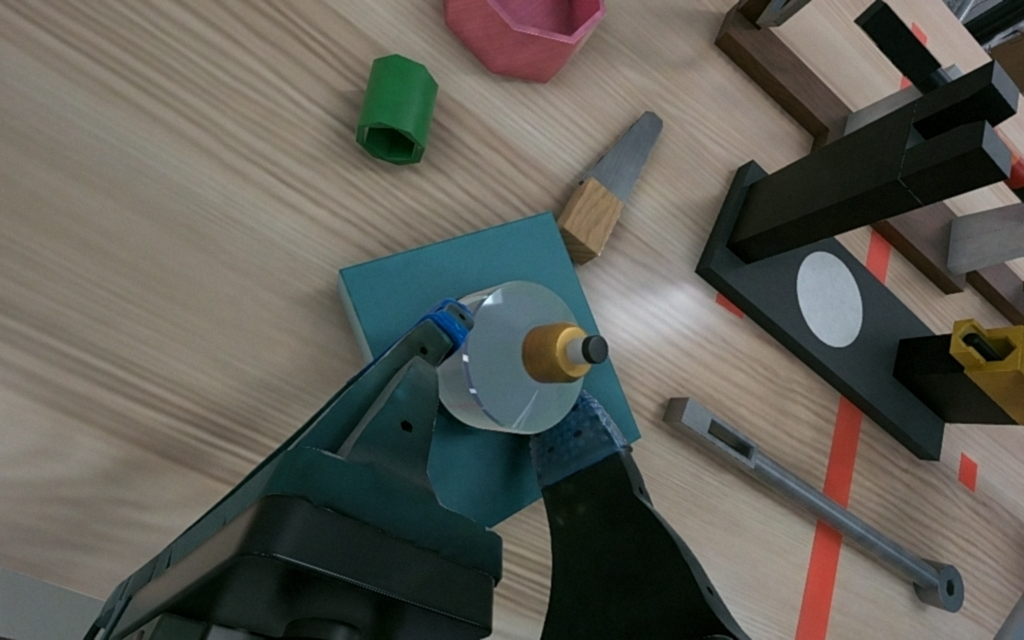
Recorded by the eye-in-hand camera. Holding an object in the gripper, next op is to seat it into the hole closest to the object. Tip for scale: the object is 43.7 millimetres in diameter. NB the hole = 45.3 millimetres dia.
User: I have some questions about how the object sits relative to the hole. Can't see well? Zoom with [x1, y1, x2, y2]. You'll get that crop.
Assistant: [400, 160, 700, 460]
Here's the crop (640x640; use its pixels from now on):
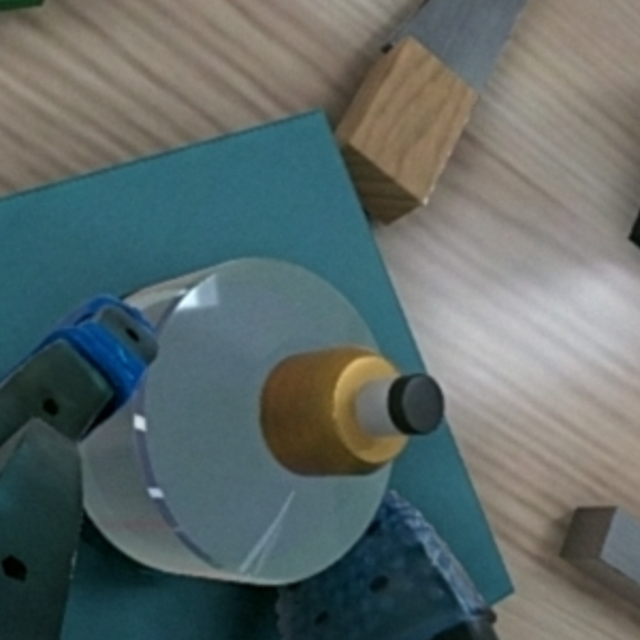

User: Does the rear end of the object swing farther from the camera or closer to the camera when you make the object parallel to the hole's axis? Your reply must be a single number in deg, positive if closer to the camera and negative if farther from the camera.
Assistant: 12

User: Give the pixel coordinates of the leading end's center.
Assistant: [192, 425]

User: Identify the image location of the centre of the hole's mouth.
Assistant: [179, 428]

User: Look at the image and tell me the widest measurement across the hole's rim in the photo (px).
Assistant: 290

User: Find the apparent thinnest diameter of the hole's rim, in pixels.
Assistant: 272

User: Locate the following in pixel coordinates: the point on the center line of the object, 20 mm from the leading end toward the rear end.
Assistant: [272, 417]

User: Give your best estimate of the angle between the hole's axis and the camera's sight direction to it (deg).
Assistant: 20

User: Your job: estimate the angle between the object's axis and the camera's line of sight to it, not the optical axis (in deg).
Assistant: 33

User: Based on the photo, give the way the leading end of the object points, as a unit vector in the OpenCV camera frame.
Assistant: [-0.58, 0.12, 0.80]

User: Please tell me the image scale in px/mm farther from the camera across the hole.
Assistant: 6.0

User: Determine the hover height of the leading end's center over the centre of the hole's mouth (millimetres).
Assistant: 5.4

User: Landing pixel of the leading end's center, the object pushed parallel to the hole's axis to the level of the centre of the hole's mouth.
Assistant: [180, 428]
